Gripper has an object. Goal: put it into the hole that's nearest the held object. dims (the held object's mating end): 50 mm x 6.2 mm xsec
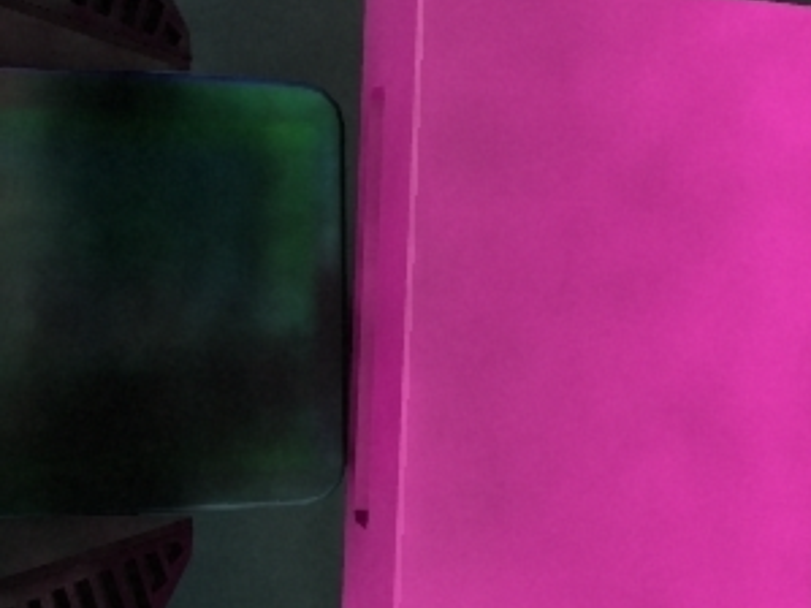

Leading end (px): (341, 294)
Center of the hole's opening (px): (368, 308)
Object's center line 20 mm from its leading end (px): (164, 293)
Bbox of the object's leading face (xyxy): [333, 98, 348, 489]
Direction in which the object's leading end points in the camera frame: [0.87, -0.01, 0.49]
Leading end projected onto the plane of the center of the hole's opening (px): (352, 295)
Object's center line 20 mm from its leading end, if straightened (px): (164, 288)

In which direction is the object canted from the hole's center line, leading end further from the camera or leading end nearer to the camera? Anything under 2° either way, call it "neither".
neither

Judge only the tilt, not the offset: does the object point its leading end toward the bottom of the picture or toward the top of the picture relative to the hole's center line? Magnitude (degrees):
Up, 2°

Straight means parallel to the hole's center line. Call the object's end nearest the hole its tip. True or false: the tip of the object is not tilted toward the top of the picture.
False

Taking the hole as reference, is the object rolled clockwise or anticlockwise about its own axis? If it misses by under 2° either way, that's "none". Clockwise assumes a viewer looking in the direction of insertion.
Anticlockwise

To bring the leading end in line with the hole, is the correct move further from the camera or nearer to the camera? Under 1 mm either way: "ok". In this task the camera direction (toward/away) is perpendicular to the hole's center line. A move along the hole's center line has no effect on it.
Nearer

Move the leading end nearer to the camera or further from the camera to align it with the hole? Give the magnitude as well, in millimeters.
Nearer, 9 mm
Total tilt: 2°
